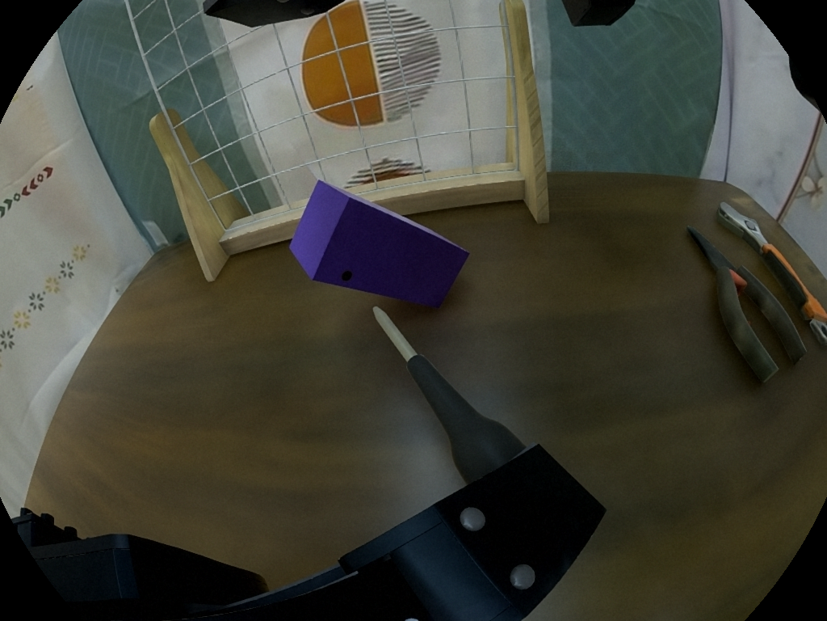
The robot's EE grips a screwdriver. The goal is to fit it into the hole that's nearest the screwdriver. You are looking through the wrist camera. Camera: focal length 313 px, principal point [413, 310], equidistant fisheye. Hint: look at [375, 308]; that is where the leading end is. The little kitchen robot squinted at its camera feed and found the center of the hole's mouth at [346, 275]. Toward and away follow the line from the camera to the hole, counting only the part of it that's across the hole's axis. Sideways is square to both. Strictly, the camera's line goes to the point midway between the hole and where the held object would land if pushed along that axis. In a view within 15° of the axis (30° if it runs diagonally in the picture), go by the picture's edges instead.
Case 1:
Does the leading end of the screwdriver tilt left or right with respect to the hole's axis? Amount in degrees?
right, 4.5 degrees

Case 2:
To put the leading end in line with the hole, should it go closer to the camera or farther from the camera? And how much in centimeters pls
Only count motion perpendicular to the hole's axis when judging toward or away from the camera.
closer, 0.21 cm

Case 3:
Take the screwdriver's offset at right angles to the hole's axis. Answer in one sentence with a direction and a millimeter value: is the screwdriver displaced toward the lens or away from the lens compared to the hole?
It is displaced 2.1 mm away from the lens.
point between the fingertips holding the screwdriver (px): [542, 499]
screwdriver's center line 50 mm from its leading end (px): [437, 391]
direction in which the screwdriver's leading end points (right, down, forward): [-0.50, -0.56, 0.66]
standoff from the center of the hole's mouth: 2.84 cm
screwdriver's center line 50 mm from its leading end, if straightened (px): [447, 384]
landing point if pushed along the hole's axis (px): [348, 279]
